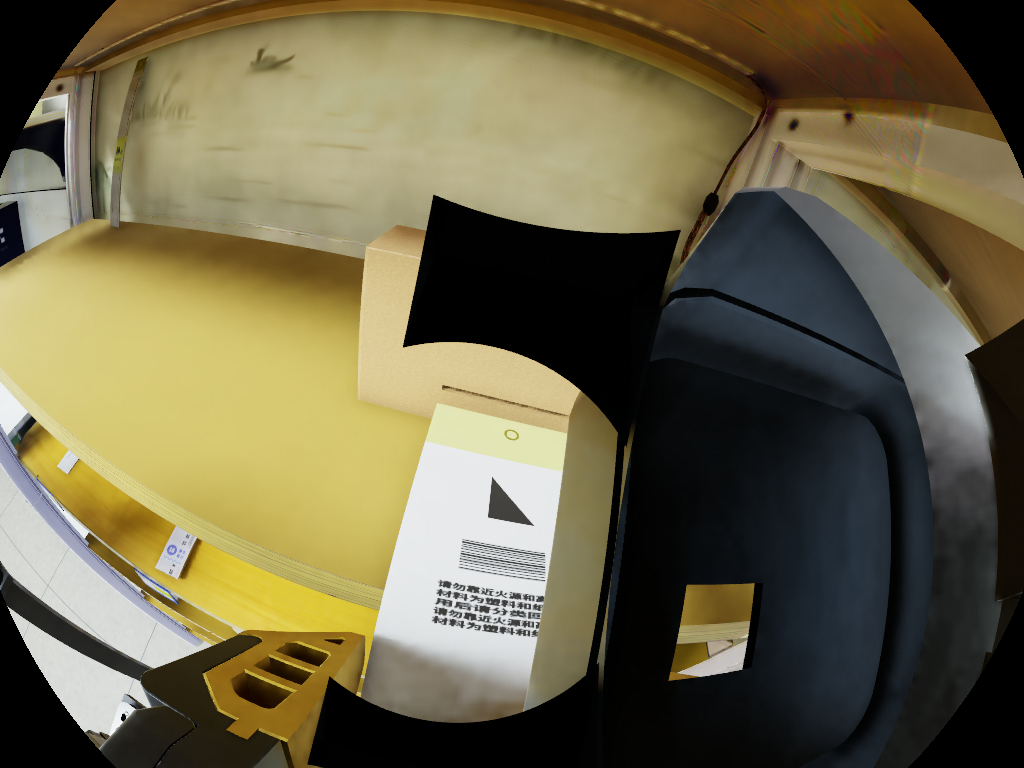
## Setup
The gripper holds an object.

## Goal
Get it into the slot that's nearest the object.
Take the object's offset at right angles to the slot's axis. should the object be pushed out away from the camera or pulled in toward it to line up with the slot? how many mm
pushed out away from the camera, 3 mm
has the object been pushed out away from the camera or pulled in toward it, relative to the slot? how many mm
pulled in toward the camera, 3 mm
